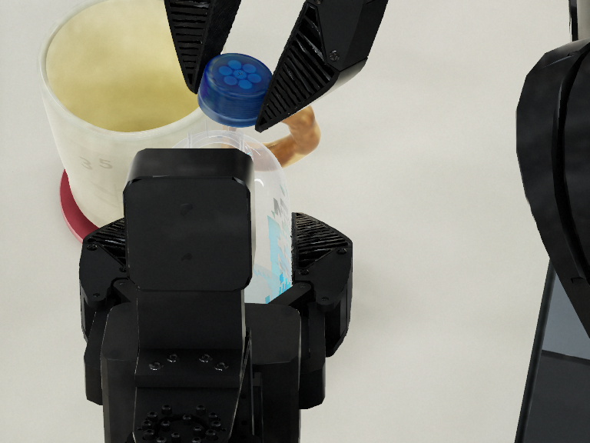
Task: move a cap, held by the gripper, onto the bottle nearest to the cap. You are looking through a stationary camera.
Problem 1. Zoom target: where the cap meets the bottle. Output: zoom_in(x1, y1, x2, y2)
zoom_in(130, 20, 310, 200)
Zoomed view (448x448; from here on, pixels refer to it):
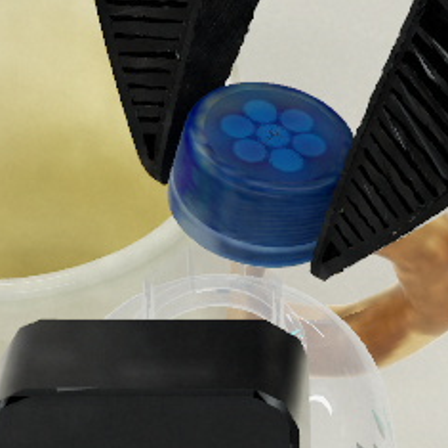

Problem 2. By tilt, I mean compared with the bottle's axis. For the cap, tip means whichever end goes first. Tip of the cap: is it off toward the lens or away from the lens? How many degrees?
Toward the lens, 12°

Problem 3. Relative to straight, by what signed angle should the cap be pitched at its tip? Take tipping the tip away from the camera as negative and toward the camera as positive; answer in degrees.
-12°

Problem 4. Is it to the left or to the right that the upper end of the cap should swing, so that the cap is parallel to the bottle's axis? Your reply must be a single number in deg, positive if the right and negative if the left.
-13

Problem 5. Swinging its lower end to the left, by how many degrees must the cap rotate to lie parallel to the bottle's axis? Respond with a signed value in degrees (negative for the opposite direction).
-13

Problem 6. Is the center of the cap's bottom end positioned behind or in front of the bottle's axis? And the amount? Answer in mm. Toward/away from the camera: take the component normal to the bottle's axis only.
9.8 mm behind
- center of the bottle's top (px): [211, 302]
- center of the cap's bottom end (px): [255, 208]
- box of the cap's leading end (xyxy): [166, 148, 344, 269]
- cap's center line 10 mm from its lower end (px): [266, 164]
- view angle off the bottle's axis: 36 degrees
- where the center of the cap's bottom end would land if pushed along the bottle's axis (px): [258, 253]
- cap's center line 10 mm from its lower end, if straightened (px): [253, 173]
